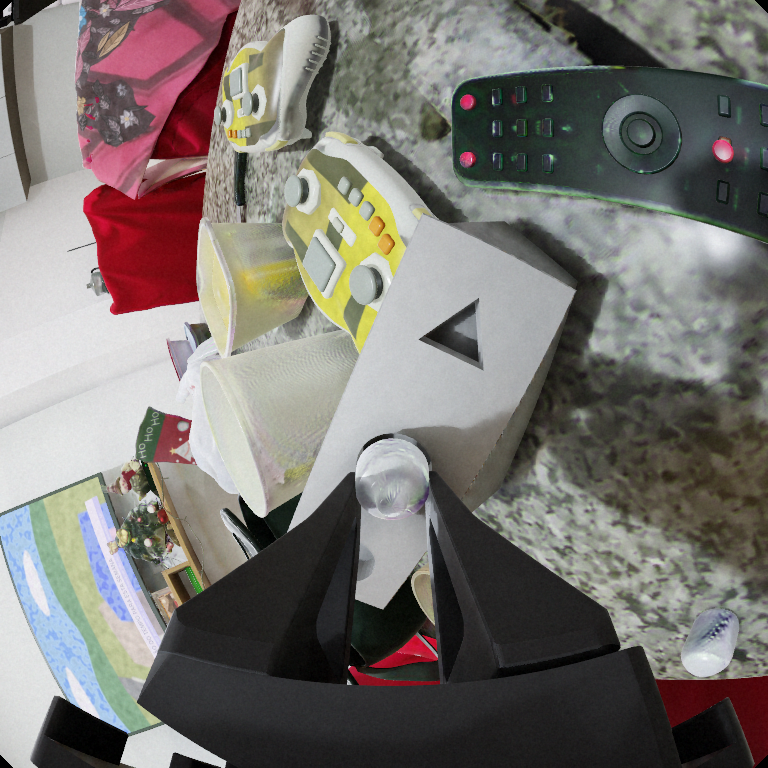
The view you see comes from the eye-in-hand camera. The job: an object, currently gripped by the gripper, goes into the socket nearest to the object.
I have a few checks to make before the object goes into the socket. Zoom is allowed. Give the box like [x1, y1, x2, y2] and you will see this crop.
[300, 390, 460, 550]
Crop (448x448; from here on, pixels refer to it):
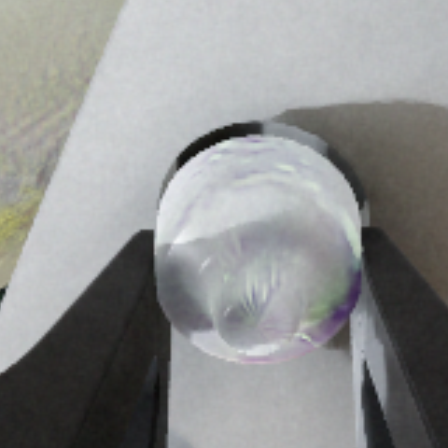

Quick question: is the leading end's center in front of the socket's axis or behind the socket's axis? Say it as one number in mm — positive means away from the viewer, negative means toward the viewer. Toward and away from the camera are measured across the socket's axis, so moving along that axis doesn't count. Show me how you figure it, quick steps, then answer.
Leading end at x=259, y=223, socket at x=262, y=219
Gap along the axis ≈ 6.0 mm
Pushed straight in, it lands at x=264, y=199
Its miss has a component of 19.8 px toward the viewer
Scale that way ≈ 7.3 px/mm
Offset = 19.8 / 7.3 = 2.7 mm
Final answer: -2.7

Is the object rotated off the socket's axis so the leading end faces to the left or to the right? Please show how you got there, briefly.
Leading end at x=259, y=223
20 mm back along its center line: x=256, y=320
If it were straight, that would be at x=236, y=319
The difference has a component of 20.3 px to the right
At about 10.35 px/mm, that's 20.3 / 10.35 = 2.0 mm
Its tail end leans asin(2.0 / 20) = 6° that way, so its leading end points to the left
Final answer: left
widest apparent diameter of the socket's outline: 212 px
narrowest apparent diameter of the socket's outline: 184 px
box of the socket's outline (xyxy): [158, 121, 369, 307]
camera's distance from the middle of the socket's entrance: 12.5 cm
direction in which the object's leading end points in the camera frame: [0.03, -0.26, 0.96]
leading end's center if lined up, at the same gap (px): x=257, y=243
